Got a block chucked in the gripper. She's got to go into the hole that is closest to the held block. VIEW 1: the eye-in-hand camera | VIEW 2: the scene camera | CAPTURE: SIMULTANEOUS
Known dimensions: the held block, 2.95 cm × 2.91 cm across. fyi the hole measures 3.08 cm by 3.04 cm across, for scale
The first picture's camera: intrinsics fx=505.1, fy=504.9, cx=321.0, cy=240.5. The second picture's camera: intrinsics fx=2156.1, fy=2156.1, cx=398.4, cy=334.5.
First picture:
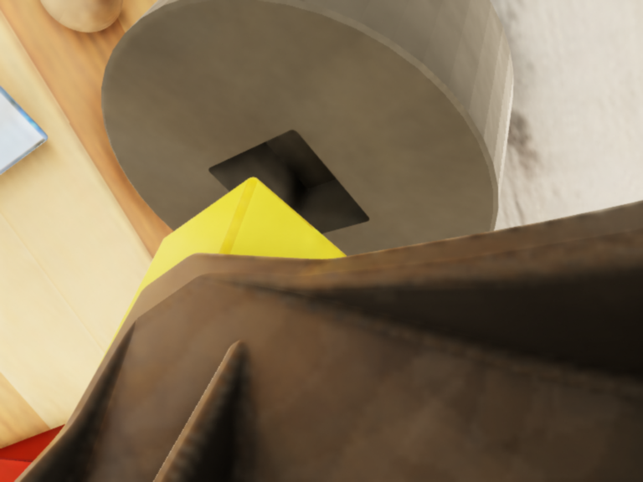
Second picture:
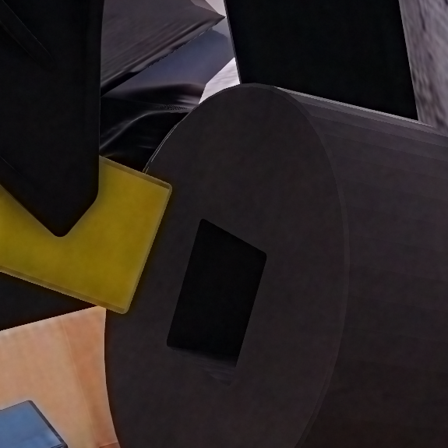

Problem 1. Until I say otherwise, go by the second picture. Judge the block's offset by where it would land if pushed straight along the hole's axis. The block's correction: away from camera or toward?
Toward the camera.
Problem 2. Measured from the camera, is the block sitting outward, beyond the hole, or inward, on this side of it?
Outward
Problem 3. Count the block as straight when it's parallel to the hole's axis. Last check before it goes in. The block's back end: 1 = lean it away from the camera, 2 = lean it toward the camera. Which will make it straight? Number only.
1
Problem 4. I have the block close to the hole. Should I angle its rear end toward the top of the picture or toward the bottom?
Bottom
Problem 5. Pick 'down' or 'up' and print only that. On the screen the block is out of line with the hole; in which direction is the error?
up
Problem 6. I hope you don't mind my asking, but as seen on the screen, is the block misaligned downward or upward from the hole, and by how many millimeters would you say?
Upward, 9.8 mm
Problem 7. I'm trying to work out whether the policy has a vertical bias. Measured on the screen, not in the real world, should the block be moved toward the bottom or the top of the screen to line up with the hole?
Bottom
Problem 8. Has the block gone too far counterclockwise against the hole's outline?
Yes
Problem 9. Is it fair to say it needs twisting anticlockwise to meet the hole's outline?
No
